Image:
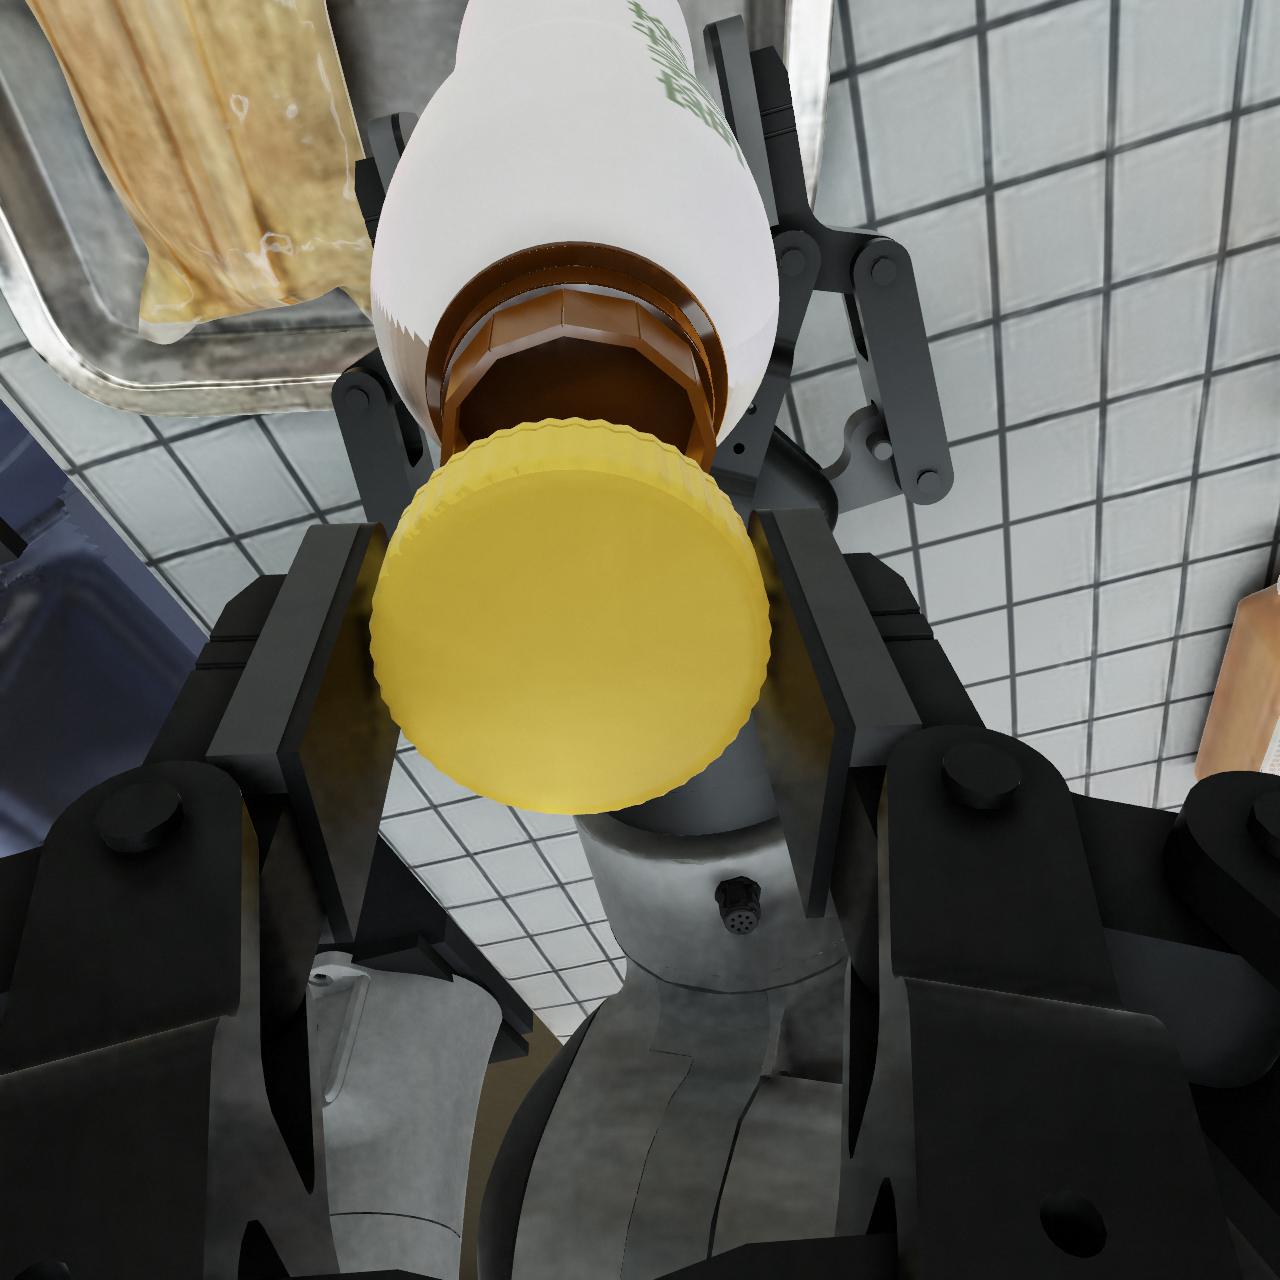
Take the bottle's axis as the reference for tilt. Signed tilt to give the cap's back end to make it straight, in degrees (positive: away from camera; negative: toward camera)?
+16°

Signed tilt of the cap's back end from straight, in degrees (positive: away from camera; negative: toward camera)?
-16°

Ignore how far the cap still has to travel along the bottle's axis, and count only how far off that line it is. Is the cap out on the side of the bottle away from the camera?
Yes
